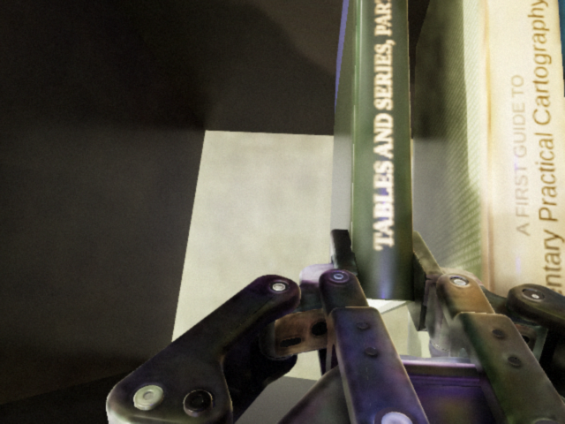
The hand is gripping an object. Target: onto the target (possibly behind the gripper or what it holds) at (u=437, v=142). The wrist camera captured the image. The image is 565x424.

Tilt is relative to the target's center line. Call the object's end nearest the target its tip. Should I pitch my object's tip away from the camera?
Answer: No.
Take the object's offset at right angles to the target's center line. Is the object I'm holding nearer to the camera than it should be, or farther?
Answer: It's farther than it should be.
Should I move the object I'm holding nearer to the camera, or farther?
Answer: I should move it nearer.
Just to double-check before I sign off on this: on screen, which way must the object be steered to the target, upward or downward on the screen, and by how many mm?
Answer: Downward, 8.7 mm
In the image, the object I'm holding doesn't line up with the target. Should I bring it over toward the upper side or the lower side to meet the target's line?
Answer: lower
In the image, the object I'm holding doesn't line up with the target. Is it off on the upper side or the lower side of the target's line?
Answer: upper
